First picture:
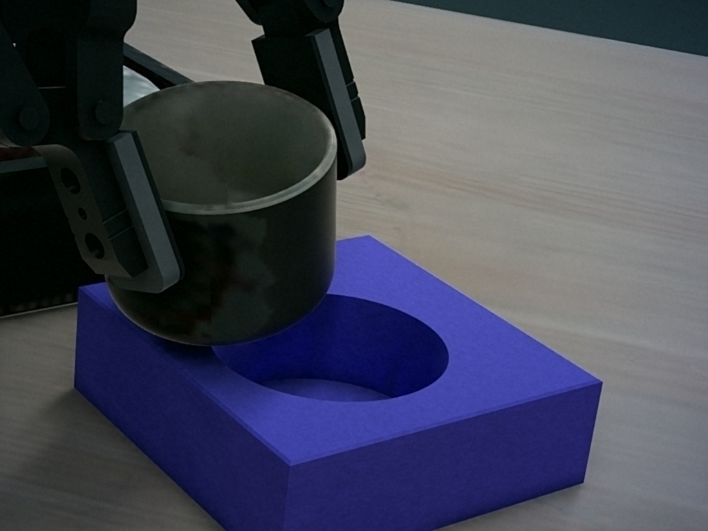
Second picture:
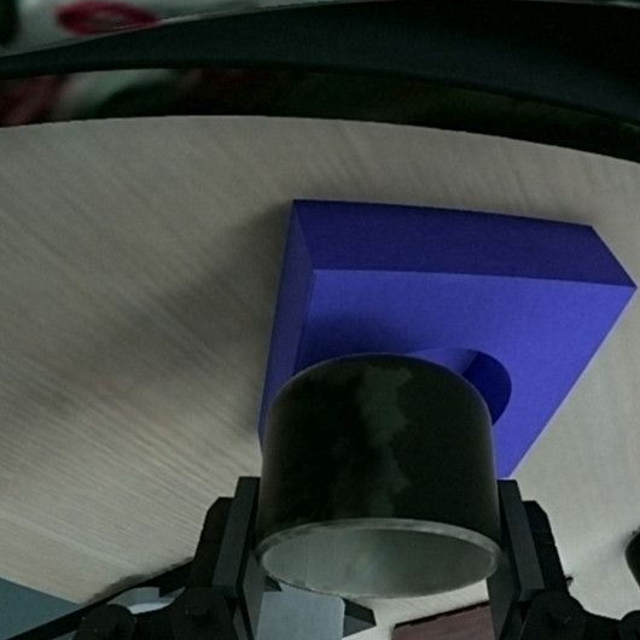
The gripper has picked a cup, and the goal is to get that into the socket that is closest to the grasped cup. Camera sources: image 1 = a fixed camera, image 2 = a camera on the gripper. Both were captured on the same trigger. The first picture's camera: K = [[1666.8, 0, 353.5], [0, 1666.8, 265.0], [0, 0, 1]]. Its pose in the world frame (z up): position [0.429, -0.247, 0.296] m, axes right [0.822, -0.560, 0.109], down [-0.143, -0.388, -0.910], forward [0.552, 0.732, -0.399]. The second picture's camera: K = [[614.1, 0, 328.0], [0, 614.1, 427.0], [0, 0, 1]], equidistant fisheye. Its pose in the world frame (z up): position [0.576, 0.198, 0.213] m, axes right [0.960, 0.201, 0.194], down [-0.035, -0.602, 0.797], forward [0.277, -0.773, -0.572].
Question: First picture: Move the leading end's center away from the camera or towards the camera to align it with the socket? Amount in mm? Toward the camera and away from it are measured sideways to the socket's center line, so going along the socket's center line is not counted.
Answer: Towards, 3.5 mm
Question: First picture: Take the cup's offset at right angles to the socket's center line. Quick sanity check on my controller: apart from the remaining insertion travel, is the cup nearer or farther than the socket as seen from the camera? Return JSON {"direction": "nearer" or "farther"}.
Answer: {"direction": "farther"}
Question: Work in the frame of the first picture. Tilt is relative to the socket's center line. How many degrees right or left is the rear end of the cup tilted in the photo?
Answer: 5° left.
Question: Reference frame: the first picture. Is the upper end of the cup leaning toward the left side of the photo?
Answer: Yes
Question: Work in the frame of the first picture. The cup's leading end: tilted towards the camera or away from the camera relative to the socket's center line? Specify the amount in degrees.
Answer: Away, 13°
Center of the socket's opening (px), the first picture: (329, 343)
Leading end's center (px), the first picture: (221, 285)
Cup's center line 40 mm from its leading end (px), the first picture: (215, 153)
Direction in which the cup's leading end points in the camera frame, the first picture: [-0.01, 0.80, 0.60]
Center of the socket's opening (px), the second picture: (419, 415)
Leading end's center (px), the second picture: (378, 407)
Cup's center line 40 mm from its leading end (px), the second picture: (377, 553)
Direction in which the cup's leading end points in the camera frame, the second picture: [0.04, -0.86, 0.51]
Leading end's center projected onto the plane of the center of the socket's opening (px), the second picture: (368, 374)
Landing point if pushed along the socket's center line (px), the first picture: (217, 326)
